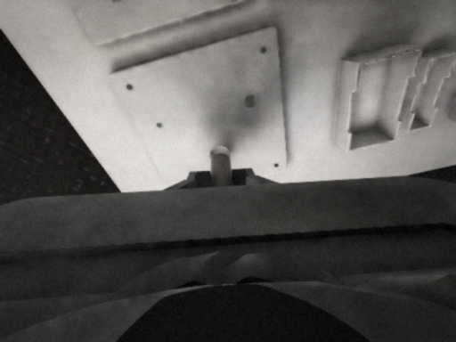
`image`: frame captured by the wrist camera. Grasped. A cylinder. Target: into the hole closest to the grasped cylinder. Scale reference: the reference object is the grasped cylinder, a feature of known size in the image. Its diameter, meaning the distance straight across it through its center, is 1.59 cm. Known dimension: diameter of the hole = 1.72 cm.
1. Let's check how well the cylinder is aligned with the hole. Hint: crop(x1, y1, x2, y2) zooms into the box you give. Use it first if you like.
crop(180, 120, 280, 220)
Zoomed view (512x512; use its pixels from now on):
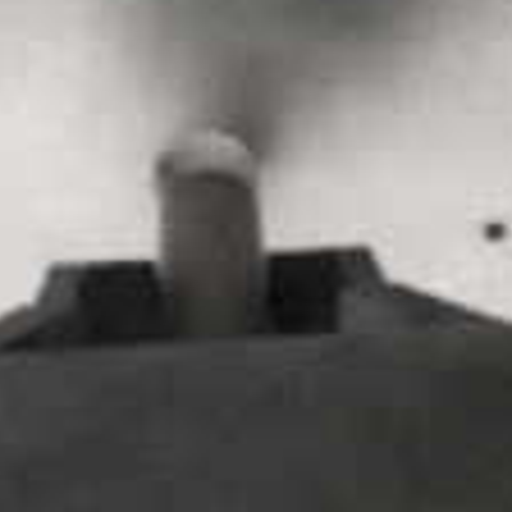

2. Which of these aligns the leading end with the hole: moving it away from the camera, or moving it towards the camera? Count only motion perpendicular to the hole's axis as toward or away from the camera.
towards

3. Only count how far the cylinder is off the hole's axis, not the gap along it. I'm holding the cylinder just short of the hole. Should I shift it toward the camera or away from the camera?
I should shift it toward the camera.

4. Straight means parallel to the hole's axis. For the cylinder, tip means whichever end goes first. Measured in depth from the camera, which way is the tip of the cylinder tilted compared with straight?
Toward the camera

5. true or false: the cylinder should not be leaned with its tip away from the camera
false
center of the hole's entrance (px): (206, 180)
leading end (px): (209, 209)
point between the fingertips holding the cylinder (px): (213, 299)
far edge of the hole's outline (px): (210, 224)
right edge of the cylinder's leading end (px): (258, 206)
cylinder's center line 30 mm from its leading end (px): (215, 334)
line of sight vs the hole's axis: 30°
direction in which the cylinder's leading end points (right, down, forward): [-0.06, -0.60, 0.80]
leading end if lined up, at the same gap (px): (208, 201)
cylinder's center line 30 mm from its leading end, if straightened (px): (218, 327)
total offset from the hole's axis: 1.6 mm
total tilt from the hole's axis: 3°
